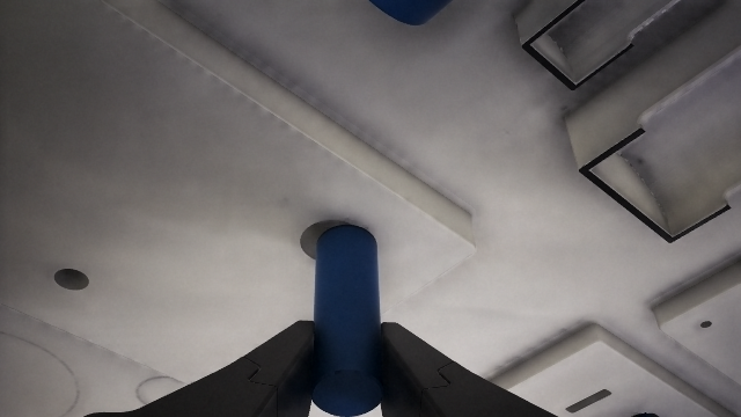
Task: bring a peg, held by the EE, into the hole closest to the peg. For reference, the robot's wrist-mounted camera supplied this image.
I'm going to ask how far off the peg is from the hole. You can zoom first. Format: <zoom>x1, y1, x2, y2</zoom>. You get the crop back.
<zoom>210, 107, 520, 417</zoom>
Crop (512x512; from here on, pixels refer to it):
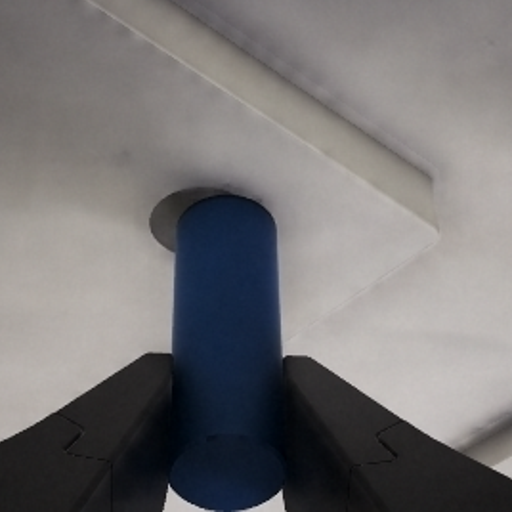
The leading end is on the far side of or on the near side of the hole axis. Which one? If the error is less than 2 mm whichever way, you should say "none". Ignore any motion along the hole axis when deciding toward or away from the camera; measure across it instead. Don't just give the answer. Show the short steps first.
Leading end at (226, 230), hole at (202, 224)
Gap along the axis ≈ 1.6 mm
Pushed straight in, it lands at (226, 223)
Its miss has a component of 1.3 px to the near side
Scale that way ≈ 4.2 px/mm
Offset = 1.3 / 4.2 = 0.3 mm
Answer: none
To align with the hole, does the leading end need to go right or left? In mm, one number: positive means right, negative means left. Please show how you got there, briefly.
Leading end at (226, 230), hole at (202, 224)
Gap along the axis ≈ 1.6 mm
Pushed straight in, it lands at (226, 223)
Its miss has a component of 23.5 px right
Scale that way ≈ 6.28 px/mm
Offset = 23.5 / 6.28 = 3.7 mm
Answer: -3.7
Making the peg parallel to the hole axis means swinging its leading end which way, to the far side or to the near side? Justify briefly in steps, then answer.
If it were straight, the peg would be seen about 48° from end-on
It's seen about 42° from end-on
Its rear end leans 48 - 42 = 6° to the near side, so its leading end points to the far side
Answer: Near side
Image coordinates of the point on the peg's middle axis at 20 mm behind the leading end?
(226, 321)
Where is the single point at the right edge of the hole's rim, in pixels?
(255, 224)
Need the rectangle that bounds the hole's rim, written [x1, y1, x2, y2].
[150, 188, 255, 258]
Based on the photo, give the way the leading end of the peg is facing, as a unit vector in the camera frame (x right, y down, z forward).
[-0.02, -0.63, 0.77]
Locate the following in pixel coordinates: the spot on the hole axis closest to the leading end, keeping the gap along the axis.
(202, 232)
